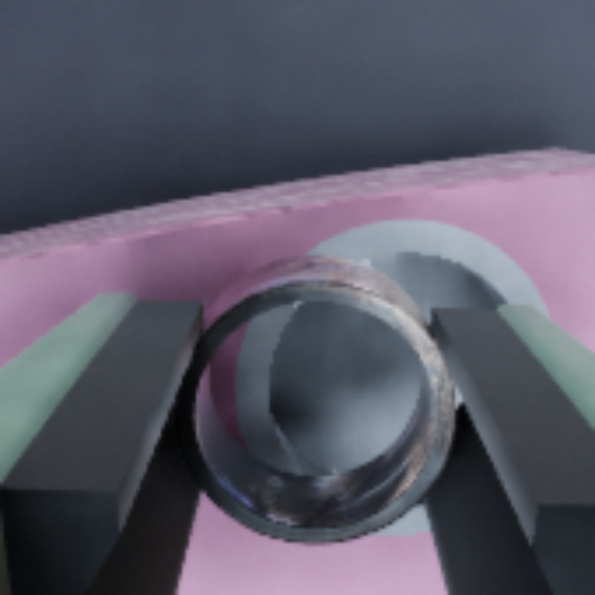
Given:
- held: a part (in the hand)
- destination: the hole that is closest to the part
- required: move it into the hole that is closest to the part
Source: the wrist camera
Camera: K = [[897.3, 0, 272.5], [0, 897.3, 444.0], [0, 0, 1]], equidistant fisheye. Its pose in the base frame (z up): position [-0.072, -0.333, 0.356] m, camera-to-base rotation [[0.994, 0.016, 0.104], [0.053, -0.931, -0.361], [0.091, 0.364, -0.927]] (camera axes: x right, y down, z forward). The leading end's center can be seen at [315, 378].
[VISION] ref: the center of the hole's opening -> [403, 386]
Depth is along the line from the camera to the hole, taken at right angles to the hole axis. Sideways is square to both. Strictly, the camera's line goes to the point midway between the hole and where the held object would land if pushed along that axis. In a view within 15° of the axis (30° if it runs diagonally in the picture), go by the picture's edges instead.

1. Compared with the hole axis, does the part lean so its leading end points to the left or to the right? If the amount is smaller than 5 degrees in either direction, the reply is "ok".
Right
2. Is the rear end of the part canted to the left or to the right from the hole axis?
Left
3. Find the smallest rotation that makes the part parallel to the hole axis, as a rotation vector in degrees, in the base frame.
[-1, 7, 0]
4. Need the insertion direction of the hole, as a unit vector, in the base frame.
[0.00, 0.00, -1.00]
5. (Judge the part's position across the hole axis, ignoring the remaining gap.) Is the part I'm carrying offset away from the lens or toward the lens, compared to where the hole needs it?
It's offset toward the lens.
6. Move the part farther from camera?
Yes
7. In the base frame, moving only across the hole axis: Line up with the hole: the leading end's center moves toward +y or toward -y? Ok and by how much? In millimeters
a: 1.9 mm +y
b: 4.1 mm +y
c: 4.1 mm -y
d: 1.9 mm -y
d
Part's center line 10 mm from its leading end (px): [315, 406]
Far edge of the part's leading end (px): [375, 476]
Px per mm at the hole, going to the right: 8.0
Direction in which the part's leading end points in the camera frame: [0.04, -0.37, 0.93]
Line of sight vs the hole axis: 22 degrees
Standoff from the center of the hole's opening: 3.8 mm
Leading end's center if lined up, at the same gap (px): [410, 396]
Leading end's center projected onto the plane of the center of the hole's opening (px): [311, 369]
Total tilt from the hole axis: 7 degrees
